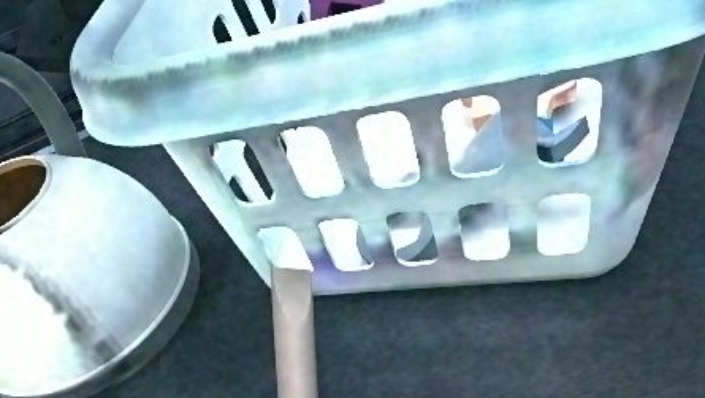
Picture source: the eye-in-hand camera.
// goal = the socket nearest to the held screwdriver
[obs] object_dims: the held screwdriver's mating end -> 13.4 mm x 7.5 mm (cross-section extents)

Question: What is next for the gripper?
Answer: Tilt the held screwdriver's tail end 12.7 degrees to the left and 5.1 degrees nearer to the camera, pivoting on its leading end. Roll it 11.6 degrees anticlockwise, as seen from its tail end. Then slide it straight in.
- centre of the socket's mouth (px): [345, 17]
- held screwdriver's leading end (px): [290, 270]
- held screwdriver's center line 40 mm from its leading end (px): [296, 378]
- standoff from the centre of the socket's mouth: 158.4 mm
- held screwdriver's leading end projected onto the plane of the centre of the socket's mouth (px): [345, 17]
